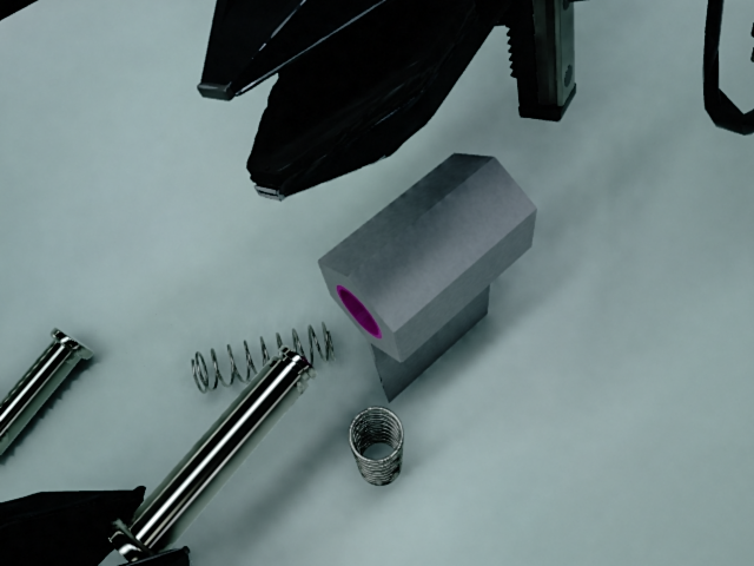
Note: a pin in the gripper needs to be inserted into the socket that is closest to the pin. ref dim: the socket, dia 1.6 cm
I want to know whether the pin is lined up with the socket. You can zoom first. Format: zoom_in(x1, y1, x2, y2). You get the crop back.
zoom_in(130, 180, 470, 520)
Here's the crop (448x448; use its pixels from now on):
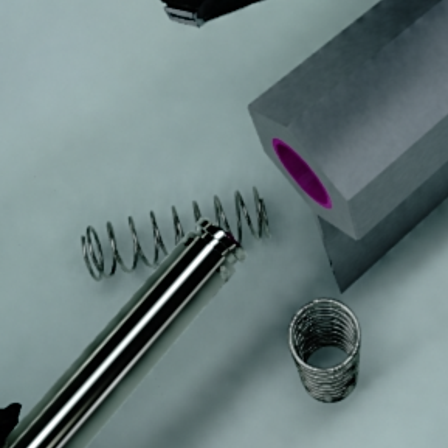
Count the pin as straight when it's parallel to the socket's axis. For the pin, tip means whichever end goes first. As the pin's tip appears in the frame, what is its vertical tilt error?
Tip tilted up
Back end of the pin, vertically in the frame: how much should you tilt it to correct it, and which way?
9°, up
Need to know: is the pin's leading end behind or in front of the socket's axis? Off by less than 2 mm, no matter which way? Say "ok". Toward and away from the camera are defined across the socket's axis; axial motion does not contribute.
In front
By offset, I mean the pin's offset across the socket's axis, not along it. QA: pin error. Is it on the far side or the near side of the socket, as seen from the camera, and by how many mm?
Near side, 3.5 mm
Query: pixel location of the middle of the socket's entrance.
[301, 174]
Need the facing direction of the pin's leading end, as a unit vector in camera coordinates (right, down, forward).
[0.63, -0.72, 0.29]
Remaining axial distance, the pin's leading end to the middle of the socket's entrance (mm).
20.4 mm
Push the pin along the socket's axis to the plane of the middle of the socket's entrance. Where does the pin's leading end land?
[303, 170]
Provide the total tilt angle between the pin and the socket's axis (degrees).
9°
